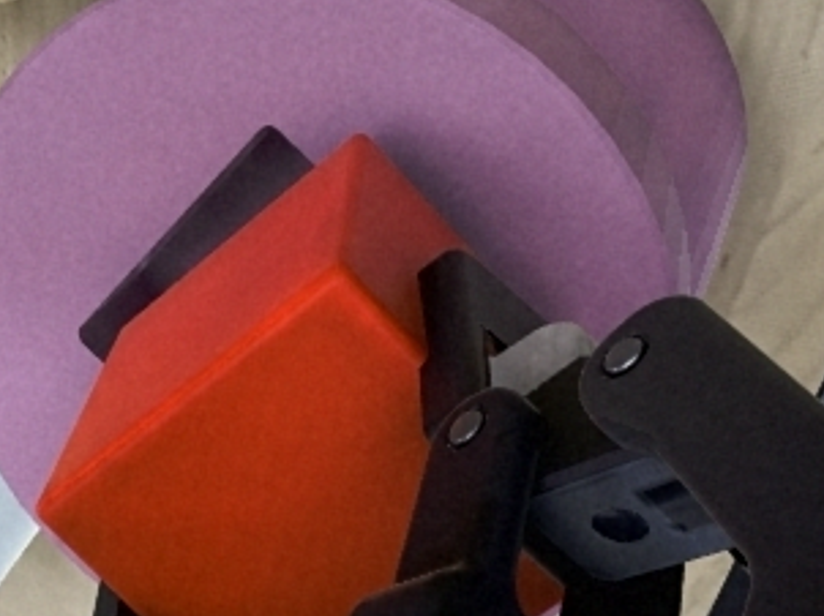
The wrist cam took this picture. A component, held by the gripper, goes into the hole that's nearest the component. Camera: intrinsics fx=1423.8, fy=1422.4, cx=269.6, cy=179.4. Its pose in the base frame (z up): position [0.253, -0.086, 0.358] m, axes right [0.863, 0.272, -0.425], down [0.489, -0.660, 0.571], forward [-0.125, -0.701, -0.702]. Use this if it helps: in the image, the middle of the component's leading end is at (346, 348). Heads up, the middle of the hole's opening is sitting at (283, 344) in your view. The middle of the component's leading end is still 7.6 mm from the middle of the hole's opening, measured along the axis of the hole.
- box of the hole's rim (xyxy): [73, 120, 515, 548]
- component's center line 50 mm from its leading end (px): (321, 526)
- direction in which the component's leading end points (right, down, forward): [0.11, -0.32, 0.94]
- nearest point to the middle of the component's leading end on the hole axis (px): (269, 363)
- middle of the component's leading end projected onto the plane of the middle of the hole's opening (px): (358, 329)
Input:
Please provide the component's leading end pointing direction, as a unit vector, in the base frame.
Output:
[-0.18, -0.42, -0.89]
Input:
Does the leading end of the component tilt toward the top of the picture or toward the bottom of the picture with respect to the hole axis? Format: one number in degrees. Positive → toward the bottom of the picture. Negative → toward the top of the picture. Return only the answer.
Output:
-1
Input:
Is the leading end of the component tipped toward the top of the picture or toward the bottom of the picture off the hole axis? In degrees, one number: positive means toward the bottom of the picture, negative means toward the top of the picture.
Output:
-1
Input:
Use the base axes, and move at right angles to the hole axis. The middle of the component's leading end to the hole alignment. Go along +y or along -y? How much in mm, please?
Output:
-y, 8.5 mm
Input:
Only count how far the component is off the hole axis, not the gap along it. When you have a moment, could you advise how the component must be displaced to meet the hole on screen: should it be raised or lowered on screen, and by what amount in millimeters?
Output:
Lowered, 4.2 mm
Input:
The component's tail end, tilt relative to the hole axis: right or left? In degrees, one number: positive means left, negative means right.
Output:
-11
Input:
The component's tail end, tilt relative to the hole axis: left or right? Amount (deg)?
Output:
right, 11°
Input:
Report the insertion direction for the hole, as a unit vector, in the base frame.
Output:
[0.00, -0.37, -0.93]
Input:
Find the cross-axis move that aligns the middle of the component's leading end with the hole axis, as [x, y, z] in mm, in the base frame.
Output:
[-9.5, -8.5, 3.4]
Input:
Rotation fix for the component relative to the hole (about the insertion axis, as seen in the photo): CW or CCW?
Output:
CCW
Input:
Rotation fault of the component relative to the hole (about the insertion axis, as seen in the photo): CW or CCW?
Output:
CW
